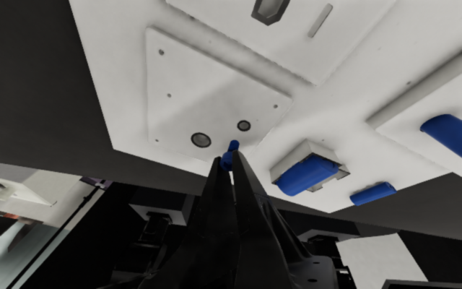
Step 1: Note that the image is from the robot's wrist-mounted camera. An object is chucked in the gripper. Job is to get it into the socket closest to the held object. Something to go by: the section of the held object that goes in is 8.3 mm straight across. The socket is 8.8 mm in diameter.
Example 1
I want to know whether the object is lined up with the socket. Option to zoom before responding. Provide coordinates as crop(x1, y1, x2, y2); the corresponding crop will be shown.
crop(190, 100, 290, 200)
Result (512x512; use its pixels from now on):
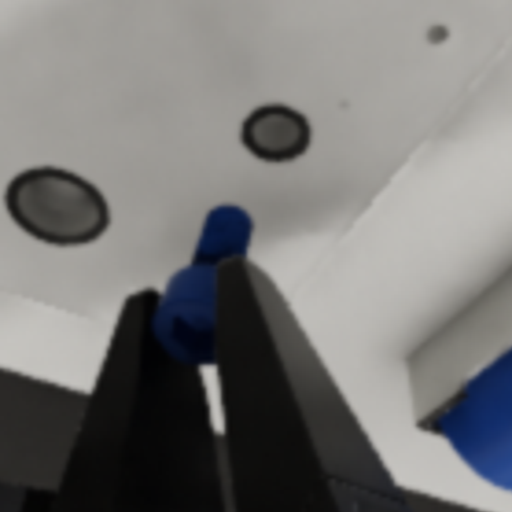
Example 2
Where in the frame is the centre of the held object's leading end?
x=229, y=222
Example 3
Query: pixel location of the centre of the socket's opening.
x=275, y=134
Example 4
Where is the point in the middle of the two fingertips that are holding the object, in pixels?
x=195, y=287
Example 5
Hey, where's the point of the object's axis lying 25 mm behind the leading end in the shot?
x=201, y=316
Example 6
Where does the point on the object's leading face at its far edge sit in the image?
x=228, y=242
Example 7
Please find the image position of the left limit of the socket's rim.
x=251, y=133
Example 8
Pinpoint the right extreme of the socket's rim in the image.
x=300, y=135
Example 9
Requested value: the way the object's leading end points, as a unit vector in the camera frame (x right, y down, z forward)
[0.18, -0.55, 0.82]
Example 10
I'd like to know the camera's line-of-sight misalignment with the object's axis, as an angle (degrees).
34 deg
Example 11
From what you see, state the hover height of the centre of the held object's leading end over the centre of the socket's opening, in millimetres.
16.3 mm
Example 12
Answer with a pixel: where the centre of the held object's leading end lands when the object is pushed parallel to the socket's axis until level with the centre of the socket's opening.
x=235, y=163
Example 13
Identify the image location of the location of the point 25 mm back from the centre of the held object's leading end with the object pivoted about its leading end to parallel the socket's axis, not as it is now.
x=218, y=339
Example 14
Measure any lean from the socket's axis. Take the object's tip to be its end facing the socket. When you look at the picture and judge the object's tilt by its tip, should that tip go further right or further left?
The tip should go further left.
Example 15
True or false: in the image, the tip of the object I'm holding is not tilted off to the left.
True
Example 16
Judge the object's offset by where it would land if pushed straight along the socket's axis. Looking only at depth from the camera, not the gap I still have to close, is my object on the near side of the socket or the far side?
It's on the far side.
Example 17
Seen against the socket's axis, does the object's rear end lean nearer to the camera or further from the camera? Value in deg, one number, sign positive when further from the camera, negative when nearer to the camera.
-10
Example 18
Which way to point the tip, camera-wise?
Toward the camera.
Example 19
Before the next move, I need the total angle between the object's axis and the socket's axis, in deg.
12 deg
